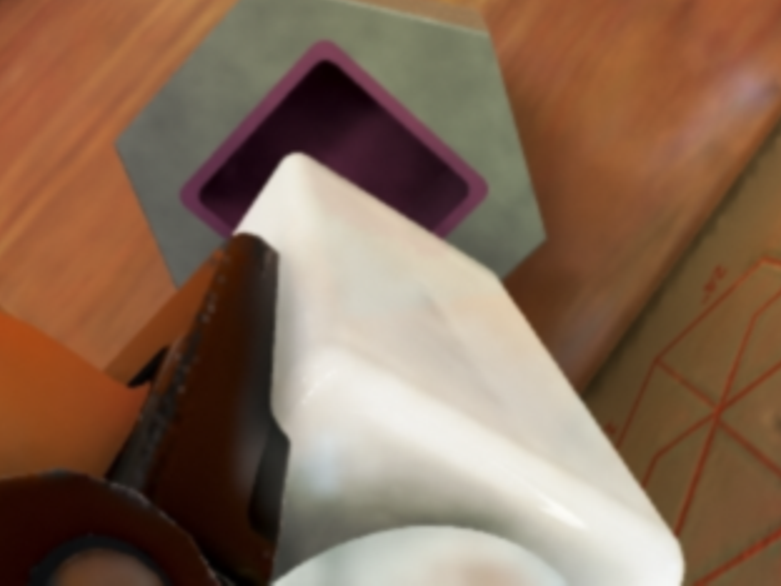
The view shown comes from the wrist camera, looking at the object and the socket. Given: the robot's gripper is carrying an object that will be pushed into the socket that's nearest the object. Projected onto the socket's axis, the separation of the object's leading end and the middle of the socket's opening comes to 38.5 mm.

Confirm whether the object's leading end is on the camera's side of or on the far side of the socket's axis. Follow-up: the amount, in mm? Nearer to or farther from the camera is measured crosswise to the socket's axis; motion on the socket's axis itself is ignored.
far side, 1.6 mm

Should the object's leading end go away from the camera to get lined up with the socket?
no

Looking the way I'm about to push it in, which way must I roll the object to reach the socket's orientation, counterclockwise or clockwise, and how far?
Clockwise, 8.4°.

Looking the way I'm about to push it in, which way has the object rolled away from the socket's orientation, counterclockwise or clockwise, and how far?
Counterclockwise, 8.4°.

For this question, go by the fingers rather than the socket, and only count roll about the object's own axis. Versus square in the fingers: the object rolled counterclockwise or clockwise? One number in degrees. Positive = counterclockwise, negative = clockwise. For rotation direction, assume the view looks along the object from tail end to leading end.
9.7

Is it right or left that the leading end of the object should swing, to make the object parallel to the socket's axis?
right

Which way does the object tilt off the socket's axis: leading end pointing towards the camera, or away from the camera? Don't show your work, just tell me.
away

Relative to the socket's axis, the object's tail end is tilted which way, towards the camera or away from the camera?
towards
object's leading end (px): (329, 321)
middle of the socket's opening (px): (334, 193)
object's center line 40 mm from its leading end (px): (360, 499)
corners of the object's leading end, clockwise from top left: (291, 144), (501, 276), (365, 490), (140, 372)
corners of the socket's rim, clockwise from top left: (324, 53), (475, 189), (342, 318), (192, 196)
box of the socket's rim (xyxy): [192, 53, 475, 318]
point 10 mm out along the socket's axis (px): (326, 214)
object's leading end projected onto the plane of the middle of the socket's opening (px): (358, 208)
